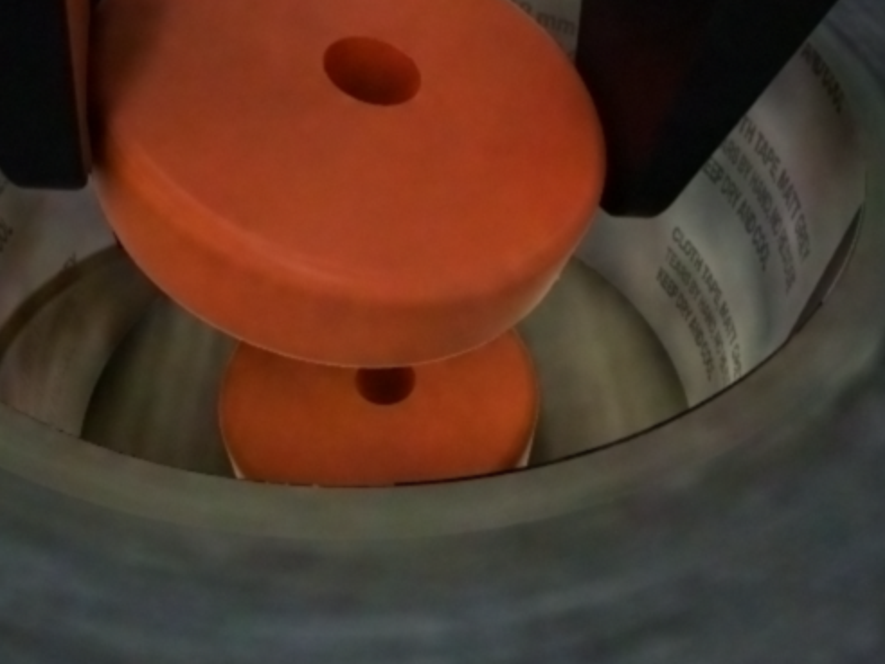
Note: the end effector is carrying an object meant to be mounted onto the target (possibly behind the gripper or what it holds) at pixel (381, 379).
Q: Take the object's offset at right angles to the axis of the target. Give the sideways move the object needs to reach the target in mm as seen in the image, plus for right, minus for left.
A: +1.8 mm
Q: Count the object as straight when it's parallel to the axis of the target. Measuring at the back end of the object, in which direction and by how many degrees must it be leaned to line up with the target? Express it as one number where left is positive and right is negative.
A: +13°
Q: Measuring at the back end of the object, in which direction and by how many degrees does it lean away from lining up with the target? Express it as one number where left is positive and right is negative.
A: -13°
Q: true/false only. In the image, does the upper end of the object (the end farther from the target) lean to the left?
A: false
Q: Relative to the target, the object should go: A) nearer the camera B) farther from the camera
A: B
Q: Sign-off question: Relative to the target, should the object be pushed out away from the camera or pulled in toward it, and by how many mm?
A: Out away from the camera, 3.8 mm
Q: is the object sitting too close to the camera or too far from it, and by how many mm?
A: too close to the camera, 3.8 mm
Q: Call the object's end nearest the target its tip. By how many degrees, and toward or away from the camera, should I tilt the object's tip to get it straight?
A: 8 degrees, toward the camera.
